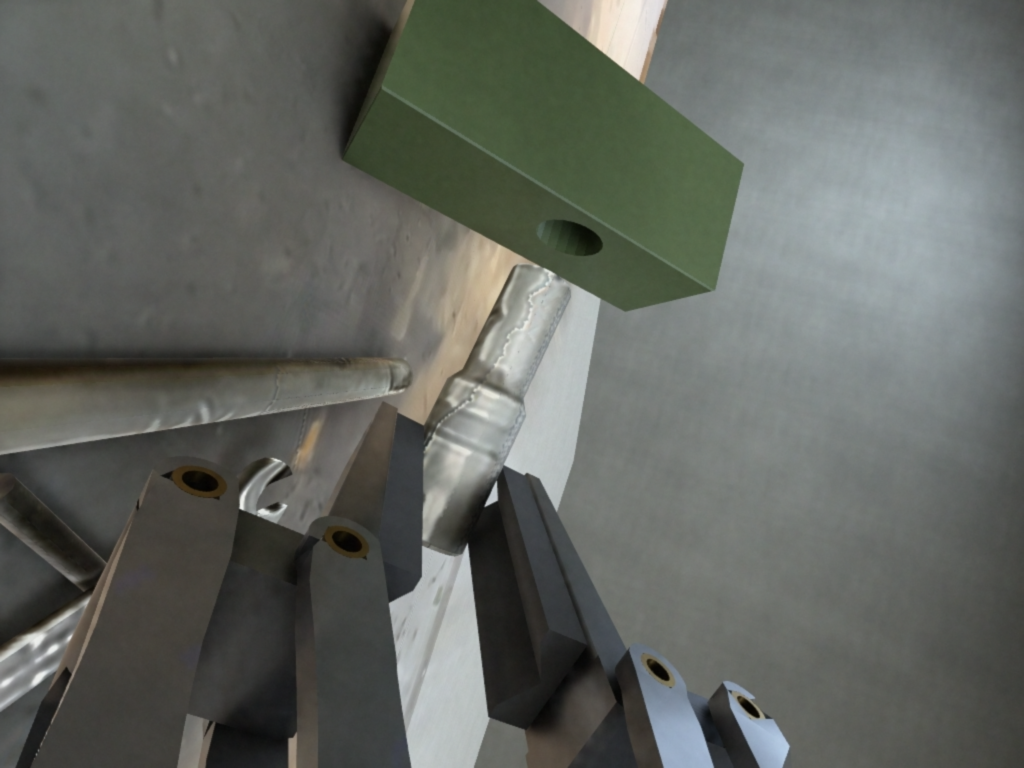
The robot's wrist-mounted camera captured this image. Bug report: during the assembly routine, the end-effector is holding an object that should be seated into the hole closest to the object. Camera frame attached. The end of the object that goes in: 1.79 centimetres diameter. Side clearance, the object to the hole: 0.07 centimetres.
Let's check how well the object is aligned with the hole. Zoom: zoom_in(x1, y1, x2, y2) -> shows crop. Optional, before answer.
zoom_in(390, 130, 760, 500)
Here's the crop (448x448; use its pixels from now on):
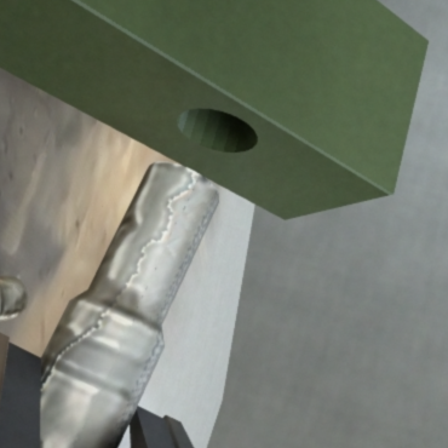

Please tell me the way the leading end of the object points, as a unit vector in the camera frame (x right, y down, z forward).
[0.42, -0.89, 0.18]

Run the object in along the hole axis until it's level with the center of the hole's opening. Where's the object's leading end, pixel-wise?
(201, 126)

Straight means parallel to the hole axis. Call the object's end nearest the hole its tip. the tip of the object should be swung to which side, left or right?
left

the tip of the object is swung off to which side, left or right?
right

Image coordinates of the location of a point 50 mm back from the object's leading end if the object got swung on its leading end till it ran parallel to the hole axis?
(120, 395)

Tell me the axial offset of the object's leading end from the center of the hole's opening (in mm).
14.4 mm

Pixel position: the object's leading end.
(184, 182)

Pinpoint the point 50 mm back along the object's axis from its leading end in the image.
(88, 383)

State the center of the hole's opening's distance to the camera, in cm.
16.4 cm

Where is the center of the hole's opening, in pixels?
(216, 131)
